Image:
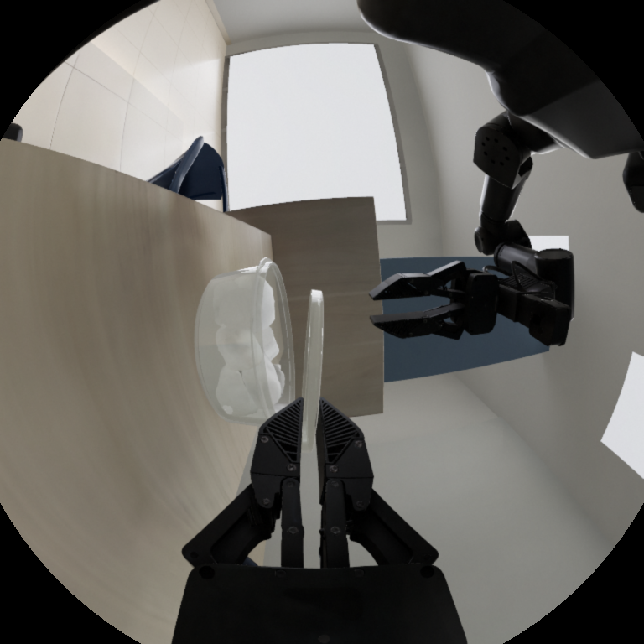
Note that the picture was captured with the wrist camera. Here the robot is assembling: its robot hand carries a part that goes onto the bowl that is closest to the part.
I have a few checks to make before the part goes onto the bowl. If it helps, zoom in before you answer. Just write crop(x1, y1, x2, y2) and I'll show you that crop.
crop(210, 190, 520, 500)
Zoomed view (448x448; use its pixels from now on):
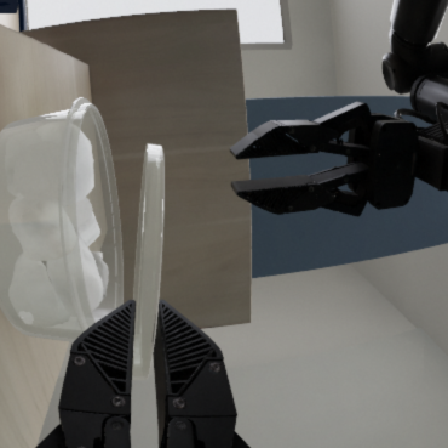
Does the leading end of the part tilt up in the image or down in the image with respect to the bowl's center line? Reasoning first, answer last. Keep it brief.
Leading end at (136, 261)
10 mm back along its center line: (151, 262)
If it were straight, that would be at (151, 260)
The difference has a component of 2.3 px down in the image
At about 1.5 px/mm, that's 2.3 / 1.5 = 1.5 mm
Its tail end leans asin(1.5 / 10) = 9° that way, so its leading end points up in the image
Answer: Up
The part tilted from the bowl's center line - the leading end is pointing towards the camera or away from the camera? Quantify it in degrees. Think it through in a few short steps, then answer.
If it were straight, the part would be seen about 85° from end-on
It's seen about 91° from end-on
Its tail end leans 91 - 85 = 6° away from the camera, so its leading end points towards the camera
Answer: 6° towards
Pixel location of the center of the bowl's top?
(105, 225)
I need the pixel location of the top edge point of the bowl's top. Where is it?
(98, 109)
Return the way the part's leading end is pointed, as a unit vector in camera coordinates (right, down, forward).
[-0.99, -0.08, -0.07]
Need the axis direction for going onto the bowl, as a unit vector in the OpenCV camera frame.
[-1.00, 0.09, 0.00]
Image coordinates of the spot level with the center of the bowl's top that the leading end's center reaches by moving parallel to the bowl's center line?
(114, 263)
